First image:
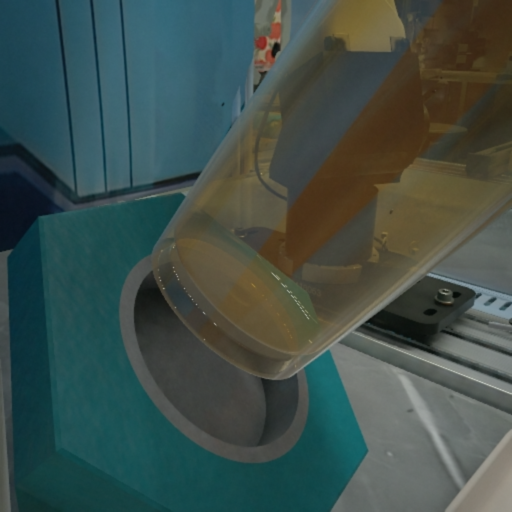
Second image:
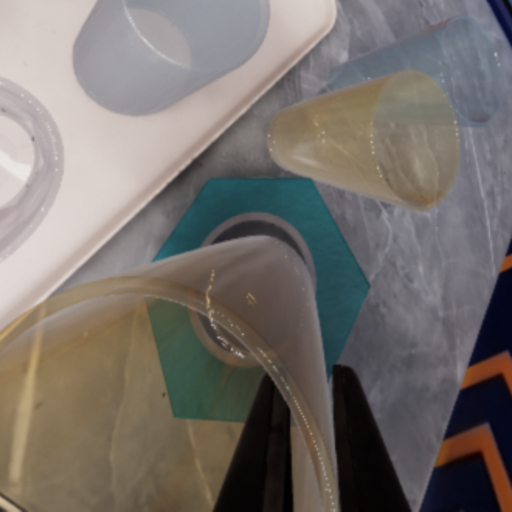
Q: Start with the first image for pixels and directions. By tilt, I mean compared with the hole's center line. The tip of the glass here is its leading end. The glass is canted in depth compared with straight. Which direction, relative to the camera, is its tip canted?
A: Toward the camera
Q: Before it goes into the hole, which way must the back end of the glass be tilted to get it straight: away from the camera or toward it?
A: The back end must be tilted 11° toward the camera.
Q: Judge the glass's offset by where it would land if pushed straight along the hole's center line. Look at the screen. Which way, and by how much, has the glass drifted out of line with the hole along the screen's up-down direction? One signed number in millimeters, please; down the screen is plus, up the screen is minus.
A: -9.0 mm
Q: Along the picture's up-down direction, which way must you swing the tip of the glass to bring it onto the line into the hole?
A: Upward
